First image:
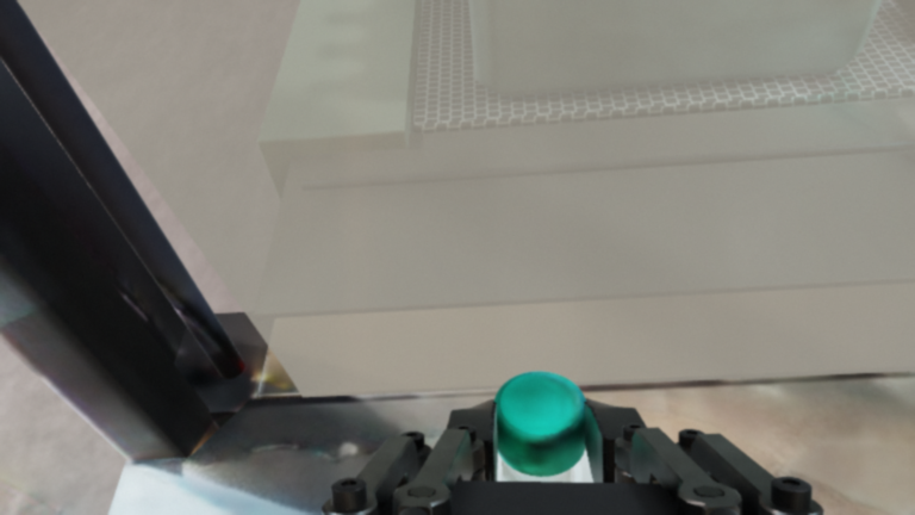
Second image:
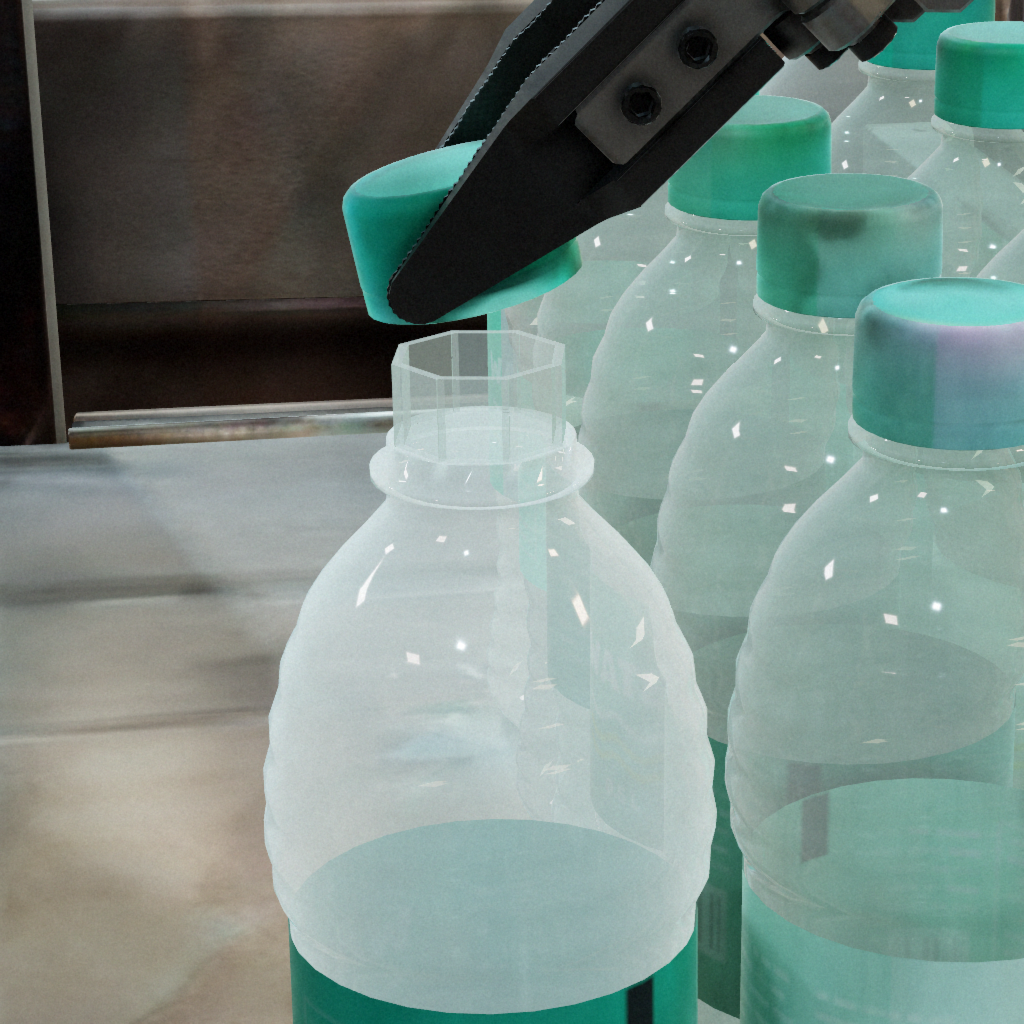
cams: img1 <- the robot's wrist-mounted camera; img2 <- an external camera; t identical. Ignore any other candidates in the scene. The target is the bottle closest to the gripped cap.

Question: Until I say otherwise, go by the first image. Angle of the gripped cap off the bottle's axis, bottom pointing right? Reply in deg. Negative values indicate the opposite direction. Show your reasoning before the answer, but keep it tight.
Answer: Bottom at (539, 438)
10 mm back along its center line: (540, 418)
If it were straight, that would be at (539, 423)
The difference has a component of 0.2 px right
At about 3.09 px/mm, that's 0.2 / 3.09 = 0.1 mm
Its top leans asin(0.1 / 10) = 1° that way, so its bottom points left
Answer: -1

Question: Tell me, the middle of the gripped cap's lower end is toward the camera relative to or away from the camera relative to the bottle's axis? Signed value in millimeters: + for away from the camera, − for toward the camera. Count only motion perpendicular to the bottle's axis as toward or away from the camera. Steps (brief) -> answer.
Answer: The first image: bottom at (539, 438), bottle at (537, 451)
The second image: bottom at (475, 288), bottle at (479, 353)
Let g be the gap along the axis, d the offset away from the first image's camera, and s the offset to the right in the first image
s ≈ 0.9 mm
In the first image it looks 4.3 mm out along the axis: 0.43 g + 0.9 d = 4.3
In the second image it looks 9.2 mm out along the axis: 0.96 g + 0.29 s = 9.2
Solving: g = 9.3 mm, d = 0.3 mm
Answer: +0.3

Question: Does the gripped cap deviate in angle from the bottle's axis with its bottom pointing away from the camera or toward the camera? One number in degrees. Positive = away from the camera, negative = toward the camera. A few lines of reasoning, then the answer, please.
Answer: Bottom at (539, 438)
10 mm back along its center line: (540, 418)
If it were straight, that would be at (539, 423)
The difference has a component of 5.8 px away from the camera
At about 2.79 px/mm, that's 5.8 / 2.79 = 2.1 mm
Its top leans asin(2.1 / 10) = 12° that way, so its bottom points toward the camera
Answer: -12

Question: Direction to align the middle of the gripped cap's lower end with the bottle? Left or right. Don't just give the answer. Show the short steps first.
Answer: Bottom at (539, 438), bottle at (537, 451)
Gap along the axis ≈ 9.3 mm
Pushed straight on, it lands at (539, 450)
Its miss has a component of 2.5 px right
Scale that way ≈ 2.91 px/mm
Offset = 2.5 / 2.91 = 0.9 mm
Answer: Left
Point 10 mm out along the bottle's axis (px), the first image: (537, 437)
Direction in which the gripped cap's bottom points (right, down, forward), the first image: [0.07, 0.80, 0.59]
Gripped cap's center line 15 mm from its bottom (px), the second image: (450, 185)
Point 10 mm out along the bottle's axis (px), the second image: (477, 284)
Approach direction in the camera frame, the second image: [0.02, 0.94, 0.34]
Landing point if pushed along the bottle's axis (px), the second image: (477, 352)
